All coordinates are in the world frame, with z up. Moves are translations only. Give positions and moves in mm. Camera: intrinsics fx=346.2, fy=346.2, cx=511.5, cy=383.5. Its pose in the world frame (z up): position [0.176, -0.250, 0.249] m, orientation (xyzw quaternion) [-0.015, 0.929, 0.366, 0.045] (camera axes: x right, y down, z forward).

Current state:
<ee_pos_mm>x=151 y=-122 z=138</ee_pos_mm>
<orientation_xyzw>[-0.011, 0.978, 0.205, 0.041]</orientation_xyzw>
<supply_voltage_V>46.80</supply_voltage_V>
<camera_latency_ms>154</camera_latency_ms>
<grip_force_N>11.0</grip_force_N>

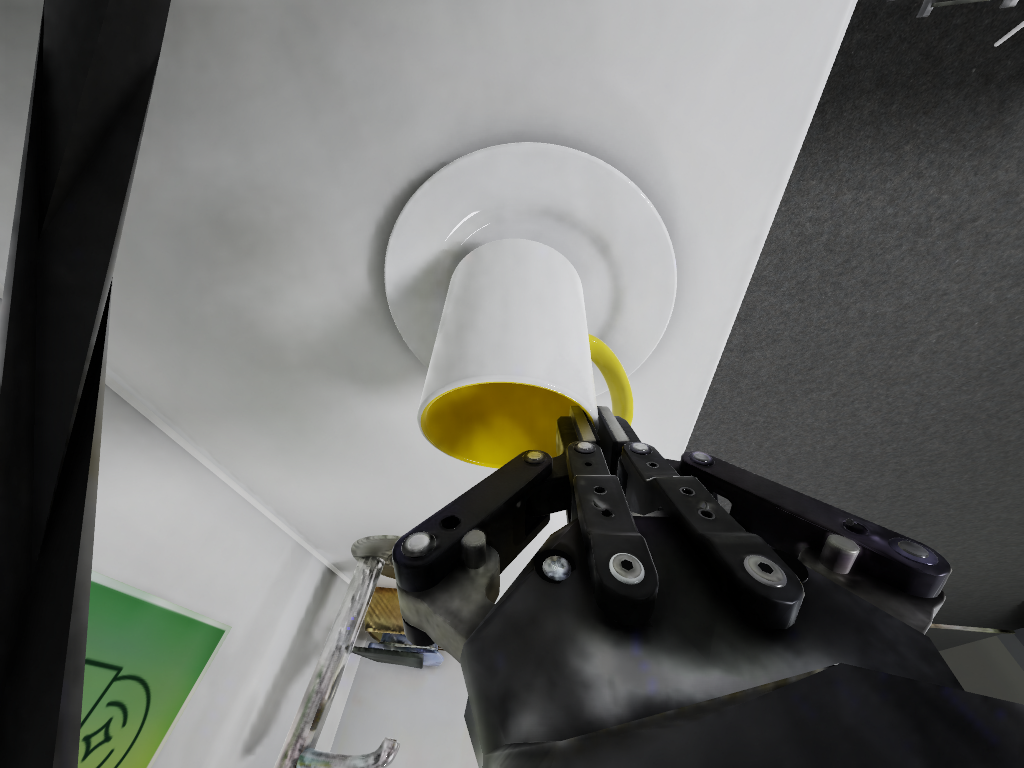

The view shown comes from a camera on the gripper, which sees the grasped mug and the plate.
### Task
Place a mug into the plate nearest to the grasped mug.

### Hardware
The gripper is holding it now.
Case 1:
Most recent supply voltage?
46.80 V

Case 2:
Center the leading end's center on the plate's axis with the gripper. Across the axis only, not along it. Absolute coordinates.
x=145 y=-107 z=138

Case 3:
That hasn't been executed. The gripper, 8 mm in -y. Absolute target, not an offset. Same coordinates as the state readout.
x=151 y=-130 z=138
